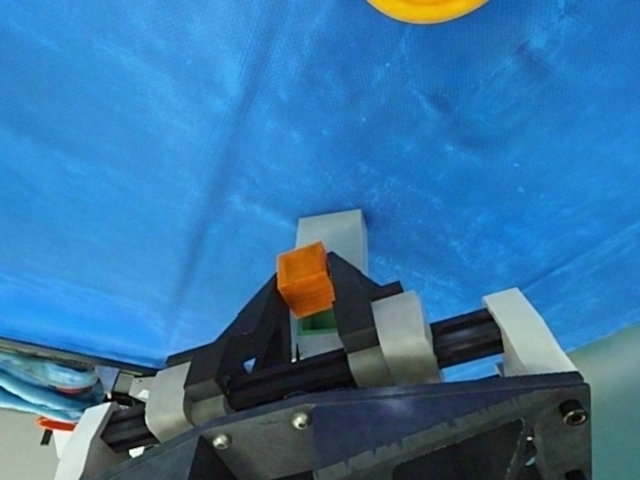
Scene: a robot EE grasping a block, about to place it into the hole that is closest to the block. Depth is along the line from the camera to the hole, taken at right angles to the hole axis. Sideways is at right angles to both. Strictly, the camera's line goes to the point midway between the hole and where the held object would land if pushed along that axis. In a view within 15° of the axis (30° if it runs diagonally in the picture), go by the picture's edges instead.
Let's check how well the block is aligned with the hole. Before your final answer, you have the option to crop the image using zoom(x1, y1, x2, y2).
zoom(250, 220, 420, 390)
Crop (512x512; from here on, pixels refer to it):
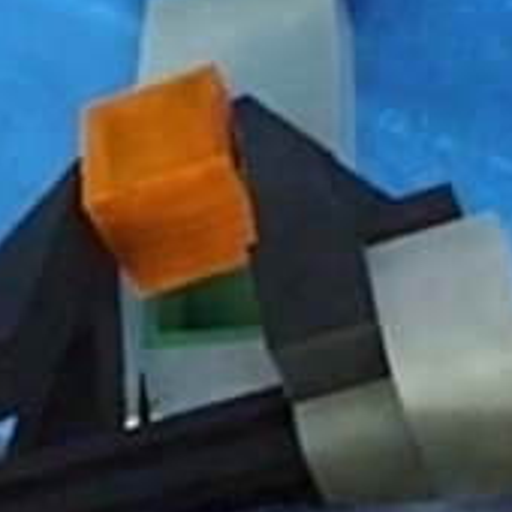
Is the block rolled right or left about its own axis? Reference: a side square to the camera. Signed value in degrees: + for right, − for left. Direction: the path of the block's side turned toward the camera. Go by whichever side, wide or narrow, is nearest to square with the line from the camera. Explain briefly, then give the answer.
Across its leading end, its midline runs from (136, 247) to (268, 204)
Square to the camera, that would run from (138, 259) to (263, 192)
So it's rolled about 14° left
Final answer: -14
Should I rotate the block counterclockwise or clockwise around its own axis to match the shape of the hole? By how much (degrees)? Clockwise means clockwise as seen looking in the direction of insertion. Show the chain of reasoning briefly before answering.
Across its leading end, its midline runs from (136, 247) to (268, 204)
Matched to the hole, that would run from (136, 235) to (268, 215)
So it's rolled about 12° counterclockwise
Final answer: clockwise, 12°
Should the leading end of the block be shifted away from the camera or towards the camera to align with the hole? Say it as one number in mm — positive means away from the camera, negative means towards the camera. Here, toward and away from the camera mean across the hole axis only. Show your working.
Leading end at (201, 225), hole at (224, 269)
Gap along the axis ≈ 27.1 mm
Pushed straight in, it lands at (239, 298)
Its miss has a component of 32.8 px towards the camera
Scale that way ≈ 4.28 px/mm
Offset = 32.8 / 4.28 = 7.7 mm
Final answer: 7.7
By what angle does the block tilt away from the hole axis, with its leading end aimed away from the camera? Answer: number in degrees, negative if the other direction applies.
-10
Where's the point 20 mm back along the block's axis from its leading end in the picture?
(161, 148)
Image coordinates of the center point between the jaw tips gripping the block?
(176, 172)
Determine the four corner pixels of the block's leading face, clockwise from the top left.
(133, 199), (259, 157), (278, 255), (139, 300)
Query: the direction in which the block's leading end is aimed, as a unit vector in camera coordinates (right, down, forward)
[0.33, 0.74, 0.59]
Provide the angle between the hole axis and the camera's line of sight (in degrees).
34°
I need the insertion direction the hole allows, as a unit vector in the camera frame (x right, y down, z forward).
[0.27, 0.63, 0.72]
